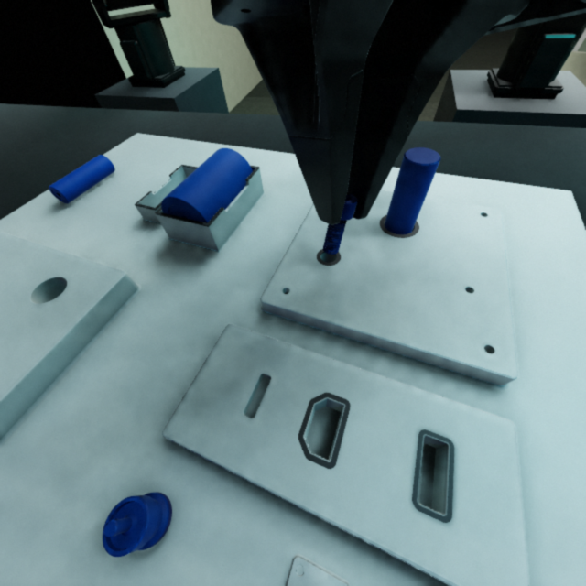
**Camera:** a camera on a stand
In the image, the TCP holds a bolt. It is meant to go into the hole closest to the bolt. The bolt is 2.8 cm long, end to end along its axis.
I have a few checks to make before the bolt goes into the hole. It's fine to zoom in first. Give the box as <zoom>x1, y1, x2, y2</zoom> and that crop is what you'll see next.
<zoom>300, 200, 400, 300</zoom>
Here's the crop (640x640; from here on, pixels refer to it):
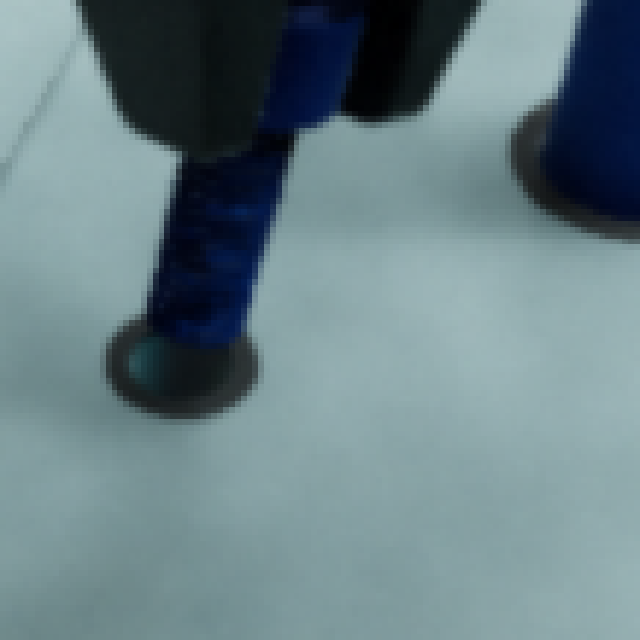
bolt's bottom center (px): (193,323)
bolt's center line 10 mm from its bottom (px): (220,215)
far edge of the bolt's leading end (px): (193,296)
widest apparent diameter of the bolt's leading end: 101 px
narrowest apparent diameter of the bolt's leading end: 55 px
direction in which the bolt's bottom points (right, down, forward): [-0.11, 0.72, 0.69]

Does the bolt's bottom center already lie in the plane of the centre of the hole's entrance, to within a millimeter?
no
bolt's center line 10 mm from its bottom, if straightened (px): (200,229)
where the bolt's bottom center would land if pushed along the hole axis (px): (188,385)

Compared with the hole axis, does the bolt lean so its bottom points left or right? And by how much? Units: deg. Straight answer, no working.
left, 8.0 deg

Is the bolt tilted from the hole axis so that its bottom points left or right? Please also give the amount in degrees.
left, 8.0 deg

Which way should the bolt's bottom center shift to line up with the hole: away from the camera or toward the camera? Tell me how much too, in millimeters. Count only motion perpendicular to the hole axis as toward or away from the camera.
away, 2.7 mm

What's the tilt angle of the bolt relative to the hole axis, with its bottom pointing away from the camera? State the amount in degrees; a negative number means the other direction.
-11.3
